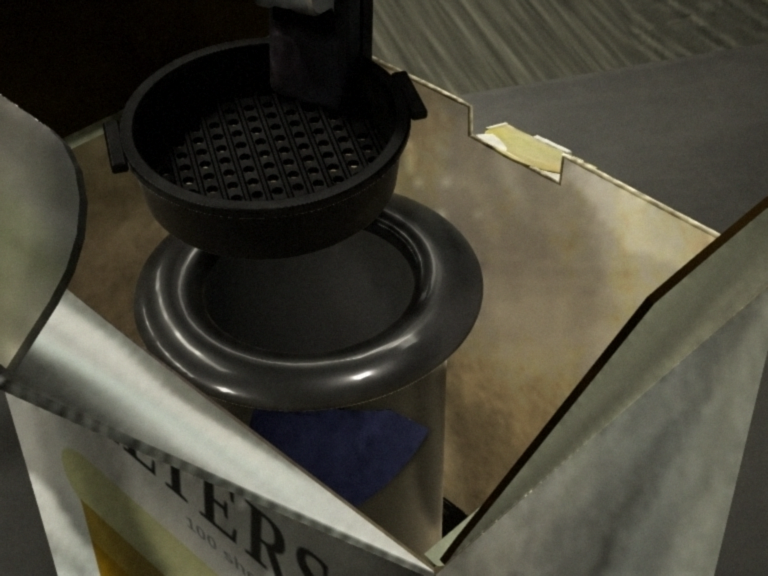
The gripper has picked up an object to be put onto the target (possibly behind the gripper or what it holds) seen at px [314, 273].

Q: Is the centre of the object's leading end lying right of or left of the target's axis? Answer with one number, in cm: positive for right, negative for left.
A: -0.87

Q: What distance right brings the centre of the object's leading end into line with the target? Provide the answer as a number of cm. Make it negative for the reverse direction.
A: 0.87

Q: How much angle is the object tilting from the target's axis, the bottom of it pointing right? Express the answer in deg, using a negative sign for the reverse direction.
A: 1

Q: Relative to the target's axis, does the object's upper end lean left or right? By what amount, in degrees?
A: Left, 1°

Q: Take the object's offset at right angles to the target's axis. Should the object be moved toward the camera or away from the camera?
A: toward the camera

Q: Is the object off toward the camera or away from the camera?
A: away from the camera
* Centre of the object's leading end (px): [269, 174]
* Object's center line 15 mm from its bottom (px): [264, 121]
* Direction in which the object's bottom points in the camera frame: [0.03, 0.76, 0.65]
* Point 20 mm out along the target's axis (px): [309, 205]
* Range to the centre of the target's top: 31.2 cm
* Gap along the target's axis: 1.80 cm
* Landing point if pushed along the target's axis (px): [275, 234]
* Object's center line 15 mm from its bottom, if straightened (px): [265, 121]
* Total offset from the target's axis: 1.82 cm
